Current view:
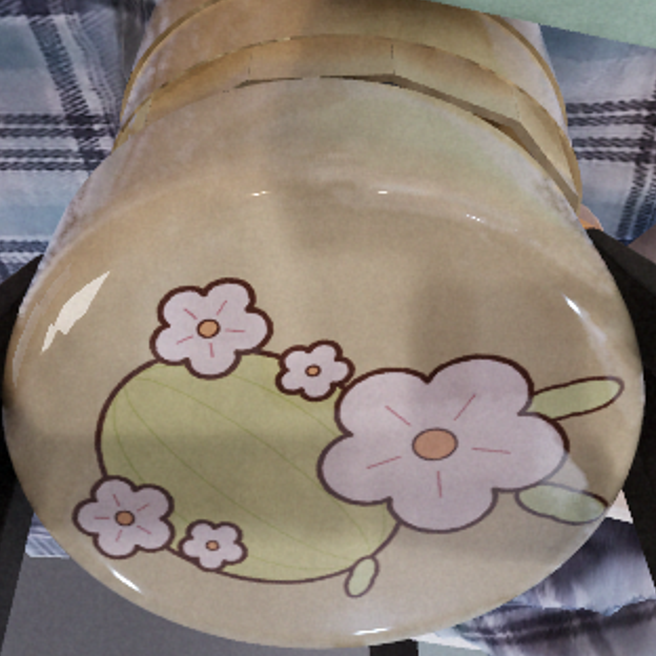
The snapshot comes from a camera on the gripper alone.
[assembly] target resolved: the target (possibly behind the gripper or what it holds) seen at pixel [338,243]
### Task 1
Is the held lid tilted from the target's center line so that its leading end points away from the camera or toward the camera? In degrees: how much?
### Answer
17 deg away
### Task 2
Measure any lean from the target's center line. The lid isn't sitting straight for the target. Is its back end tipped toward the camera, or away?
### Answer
Toward
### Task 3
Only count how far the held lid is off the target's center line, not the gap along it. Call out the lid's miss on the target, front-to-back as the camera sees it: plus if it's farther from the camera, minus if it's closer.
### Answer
+1.0 mm
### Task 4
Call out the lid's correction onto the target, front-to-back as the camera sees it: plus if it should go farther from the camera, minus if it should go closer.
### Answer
-1.0 mm
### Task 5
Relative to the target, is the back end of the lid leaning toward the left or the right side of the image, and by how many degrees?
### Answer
Toward the right side, 4 degrees
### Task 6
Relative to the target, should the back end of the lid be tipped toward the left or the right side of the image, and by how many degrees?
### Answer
Toward the left side, 4 degrees
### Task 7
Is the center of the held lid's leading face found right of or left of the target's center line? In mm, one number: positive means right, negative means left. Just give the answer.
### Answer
-2.9
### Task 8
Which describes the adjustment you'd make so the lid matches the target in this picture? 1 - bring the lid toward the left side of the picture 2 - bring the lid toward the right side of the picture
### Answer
2
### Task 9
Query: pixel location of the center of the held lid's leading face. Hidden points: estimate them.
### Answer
(316, 326)
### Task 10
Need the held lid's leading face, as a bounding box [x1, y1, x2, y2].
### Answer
[40, 78, 593, 519]
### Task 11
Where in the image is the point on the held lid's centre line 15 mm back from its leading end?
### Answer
(321, 423)
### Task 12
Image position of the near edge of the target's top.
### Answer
(343, 71)
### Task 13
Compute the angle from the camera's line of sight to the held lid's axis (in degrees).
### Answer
44
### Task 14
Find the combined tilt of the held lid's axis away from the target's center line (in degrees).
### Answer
17
